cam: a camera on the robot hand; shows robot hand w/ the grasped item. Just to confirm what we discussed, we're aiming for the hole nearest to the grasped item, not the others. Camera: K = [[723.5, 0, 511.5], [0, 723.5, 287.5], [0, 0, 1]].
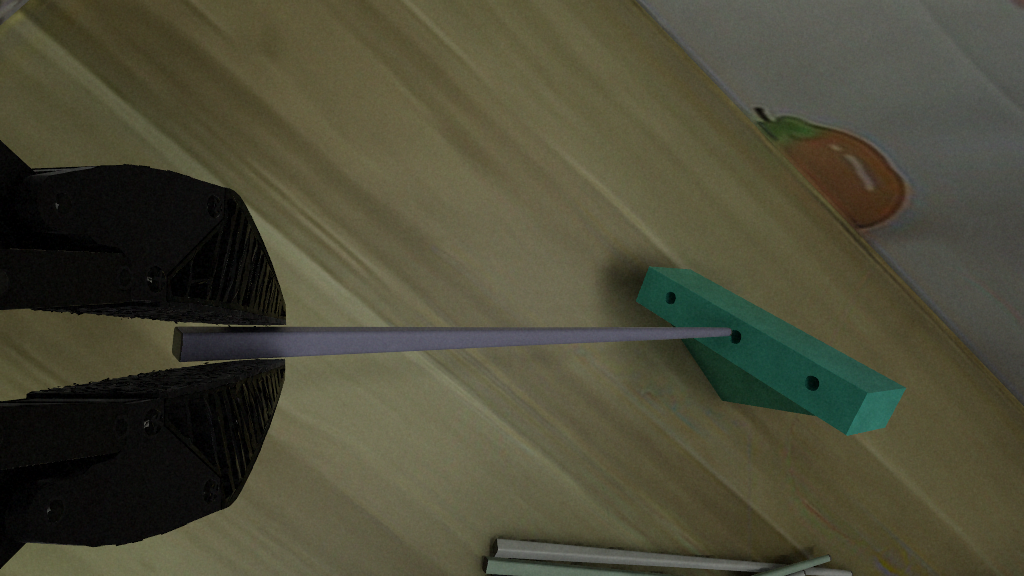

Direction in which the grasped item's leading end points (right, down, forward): [0.76, 0.03, 0.64]
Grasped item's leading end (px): x=728, y=331
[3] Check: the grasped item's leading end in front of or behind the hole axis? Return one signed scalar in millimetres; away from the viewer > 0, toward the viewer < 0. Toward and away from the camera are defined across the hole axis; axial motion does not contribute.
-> -1.8
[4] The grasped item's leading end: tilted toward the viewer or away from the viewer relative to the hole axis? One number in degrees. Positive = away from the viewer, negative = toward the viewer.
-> 0
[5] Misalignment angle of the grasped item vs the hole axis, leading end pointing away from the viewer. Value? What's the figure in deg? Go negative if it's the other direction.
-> 0
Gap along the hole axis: 7.7 mm
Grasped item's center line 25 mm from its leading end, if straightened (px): x=696, y=332
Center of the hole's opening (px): x=735, y=337
